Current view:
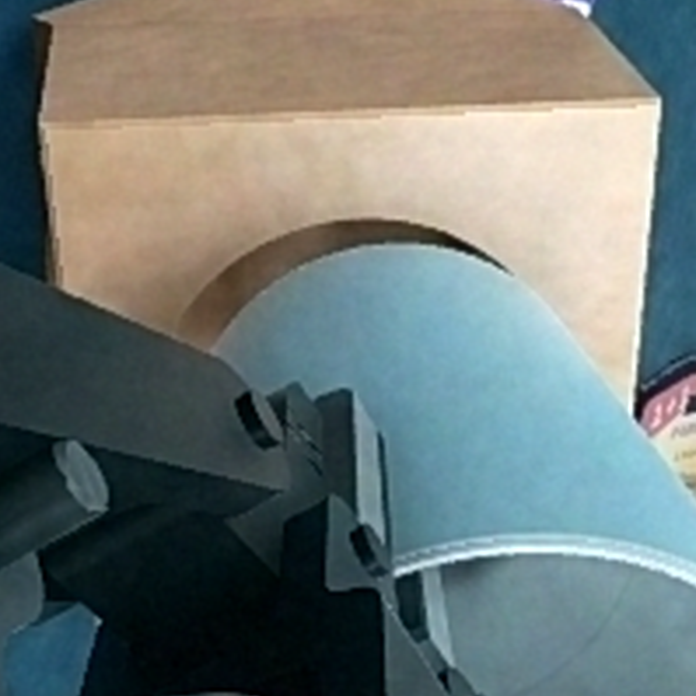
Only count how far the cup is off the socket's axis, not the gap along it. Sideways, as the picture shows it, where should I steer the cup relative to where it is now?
Further left
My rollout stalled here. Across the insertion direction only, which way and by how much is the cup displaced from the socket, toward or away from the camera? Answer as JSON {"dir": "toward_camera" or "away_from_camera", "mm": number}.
{"dir": "toward_camera", "mm": 3.5}
